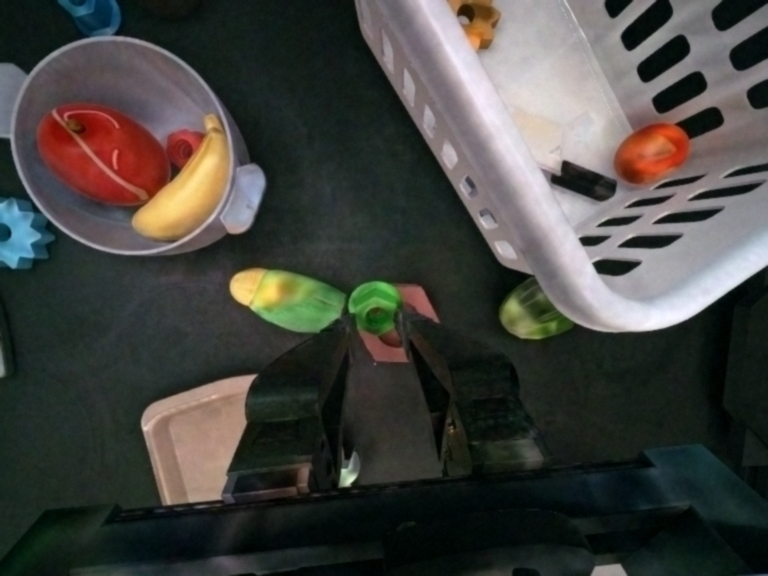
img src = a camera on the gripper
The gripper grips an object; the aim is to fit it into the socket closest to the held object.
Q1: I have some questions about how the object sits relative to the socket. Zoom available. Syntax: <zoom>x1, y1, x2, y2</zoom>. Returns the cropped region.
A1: <zoom>300, 210, 460, 370</zoom>
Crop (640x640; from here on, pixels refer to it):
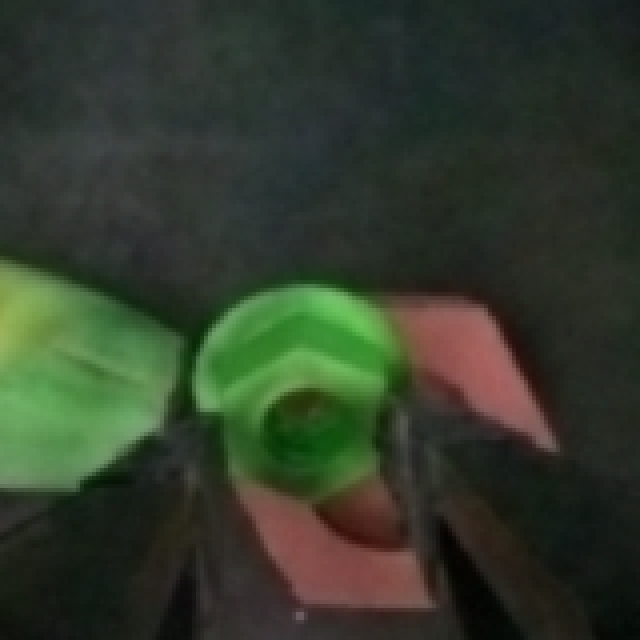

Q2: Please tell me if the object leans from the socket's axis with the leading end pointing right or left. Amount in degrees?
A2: 1° left

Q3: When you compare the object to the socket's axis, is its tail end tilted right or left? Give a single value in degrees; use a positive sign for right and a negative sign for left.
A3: +1

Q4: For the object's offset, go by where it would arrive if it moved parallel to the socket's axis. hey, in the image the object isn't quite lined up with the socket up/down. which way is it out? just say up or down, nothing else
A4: up

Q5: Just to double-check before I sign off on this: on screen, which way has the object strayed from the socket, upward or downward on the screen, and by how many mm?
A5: Upward, 17.4 mm

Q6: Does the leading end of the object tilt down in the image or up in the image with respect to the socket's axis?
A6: up

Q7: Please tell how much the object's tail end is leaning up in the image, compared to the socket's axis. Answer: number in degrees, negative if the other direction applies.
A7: -21
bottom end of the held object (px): (302, 382)
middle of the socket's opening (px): (393, 458)
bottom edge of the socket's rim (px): (392, 551)
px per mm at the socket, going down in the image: 5.5
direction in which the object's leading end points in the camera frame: [-0.07, -0.44, 0.90]

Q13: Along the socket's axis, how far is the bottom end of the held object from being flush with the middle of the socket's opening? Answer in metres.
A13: Unclear when looking along the axis: roughly 0.0190 to 0.0380 m. A look from the side would help.
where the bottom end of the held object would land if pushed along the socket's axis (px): (301, 362)
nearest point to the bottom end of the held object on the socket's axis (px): (408, 492)
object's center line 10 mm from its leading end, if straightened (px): (303, 392)
